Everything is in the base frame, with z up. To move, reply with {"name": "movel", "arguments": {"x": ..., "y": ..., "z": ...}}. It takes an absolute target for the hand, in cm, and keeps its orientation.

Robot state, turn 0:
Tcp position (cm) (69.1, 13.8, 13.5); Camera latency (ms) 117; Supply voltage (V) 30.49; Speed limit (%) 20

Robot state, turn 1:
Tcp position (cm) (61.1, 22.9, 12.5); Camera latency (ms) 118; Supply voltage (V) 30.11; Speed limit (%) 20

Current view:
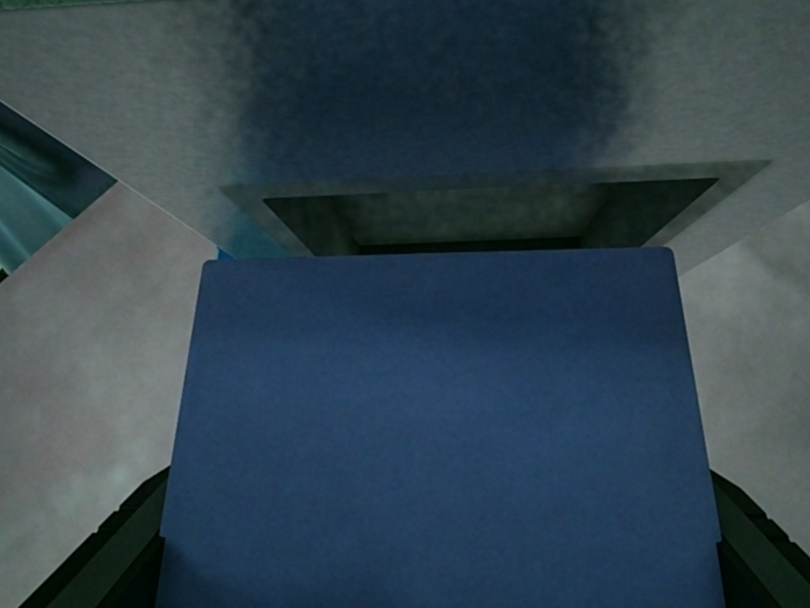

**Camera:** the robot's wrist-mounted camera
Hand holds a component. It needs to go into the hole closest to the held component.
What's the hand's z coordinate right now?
12.5 cm
